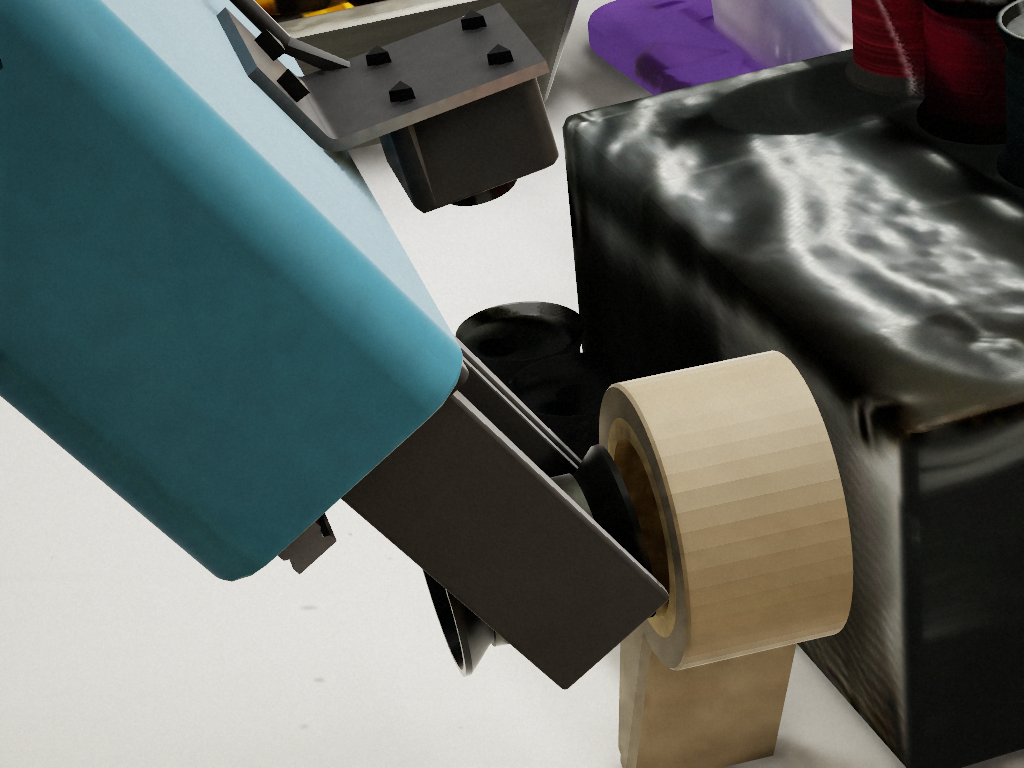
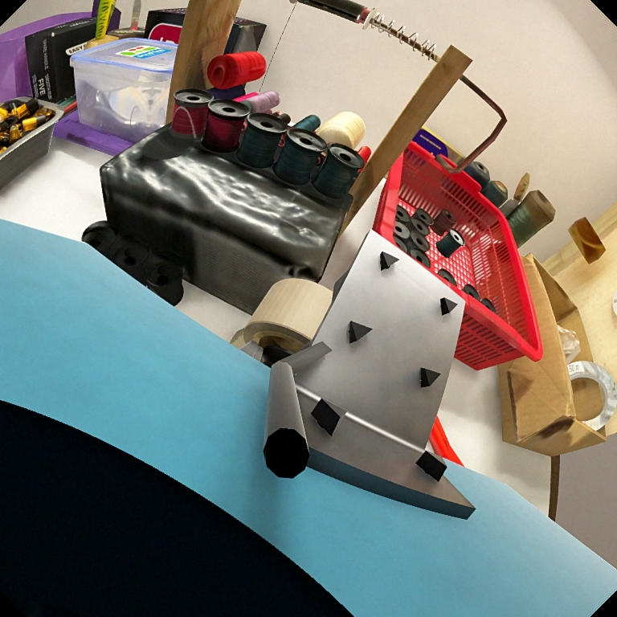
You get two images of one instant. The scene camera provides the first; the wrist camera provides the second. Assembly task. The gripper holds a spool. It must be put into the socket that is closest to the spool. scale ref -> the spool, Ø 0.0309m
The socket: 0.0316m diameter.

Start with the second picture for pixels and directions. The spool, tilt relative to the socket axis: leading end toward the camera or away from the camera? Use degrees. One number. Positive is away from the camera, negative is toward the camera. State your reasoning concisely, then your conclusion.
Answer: If it were straight, the spool would be seen about 65° from end-on
It's seen about 71° from end-on
Its tail end leans 71 - 65 = 6° away from the camera, so its leading end points toward the camera
So: -6

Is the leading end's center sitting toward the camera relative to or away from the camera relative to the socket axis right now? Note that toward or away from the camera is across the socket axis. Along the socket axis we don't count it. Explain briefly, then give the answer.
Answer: The second picture: leading end at [290, 363], socket at [287, 356]
The first picture: leading end at [625, 530], socket at [641, 527]
Let g be the gap along the axis, d the offset away from the second picture's camera, and s the offset to the right in the second picture
s ≈ 3.2 mm
In the second picture it looks 2.5 mm out along the axis: 0.9 g + 0.43 d - 0.01 s = 2.5
In the first picture it looks -0.1 mm across the axis (down is positive): 0.91 d + 0.4 s = -0.1
Solving: g = 3.5 mm, d = -1.5 mm
So: toward
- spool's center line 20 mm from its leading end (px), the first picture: [515, 565]
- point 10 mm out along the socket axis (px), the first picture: [585, 539]
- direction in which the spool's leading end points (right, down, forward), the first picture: [0.95, -0.29, 0.14]
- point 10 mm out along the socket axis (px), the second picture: [278, 372]
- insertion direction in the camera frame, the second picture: [0.38, -0.71, 0.59]
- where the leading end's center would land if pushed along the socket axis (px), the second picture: [293, 358]
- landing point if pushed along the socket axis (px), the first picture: [645, 525]

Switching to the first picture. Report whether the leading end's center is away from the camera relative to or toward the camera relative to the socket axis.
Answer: toward

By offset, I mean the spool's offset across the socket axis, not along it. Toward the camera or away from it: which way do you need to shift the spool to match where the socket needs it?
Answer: Away

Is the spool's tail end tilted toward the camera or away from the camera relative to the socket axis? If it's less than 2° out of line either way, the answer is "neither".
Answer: away

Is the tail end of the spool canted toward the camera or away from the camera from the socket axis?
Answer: away
